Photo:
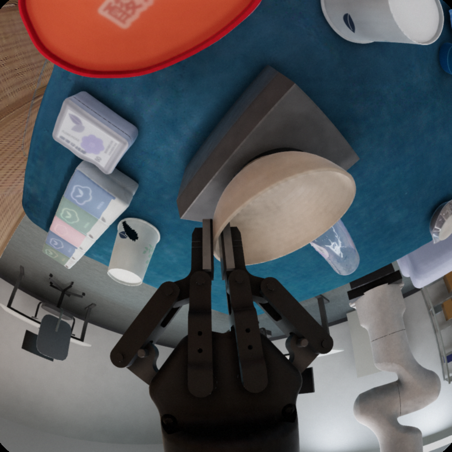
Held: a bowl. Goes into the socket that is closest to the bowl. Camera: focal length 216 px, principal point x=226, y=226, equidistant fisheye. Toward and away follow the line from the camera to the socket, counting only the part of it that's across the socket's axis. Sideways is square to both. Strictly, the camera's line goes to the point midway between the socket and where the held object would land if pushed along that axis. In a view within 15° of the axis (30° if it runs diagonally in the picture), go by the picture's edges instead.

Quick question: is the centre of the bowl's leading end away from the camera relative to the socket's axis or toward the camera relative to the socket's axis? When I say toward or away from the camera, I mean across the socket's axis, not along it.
Toward
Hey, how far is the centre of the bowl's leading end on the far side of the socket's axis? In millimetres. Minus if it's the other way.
-13.7
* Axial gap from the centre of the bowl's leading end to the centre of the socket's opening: 1.0 mm
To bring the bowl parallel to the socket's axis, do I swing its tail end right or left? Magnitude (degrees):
1° left
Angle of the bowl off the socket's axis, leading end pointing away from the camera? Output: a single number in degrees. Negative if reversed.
0
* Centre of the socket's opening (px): x=272, y=183
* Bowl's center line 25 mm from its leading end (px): x=276, y=199
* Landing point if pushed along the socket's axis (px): x=263, y=177
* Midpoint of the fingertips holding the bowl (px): x=215, y=234
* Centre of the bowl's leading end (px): x=264, y=178
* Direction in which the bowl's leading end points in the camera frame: [-0.30, -0.81, 0.50]
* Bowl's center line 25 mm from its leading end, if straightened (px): x=276, y=200
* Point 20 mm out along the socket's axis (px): x=281, y=199
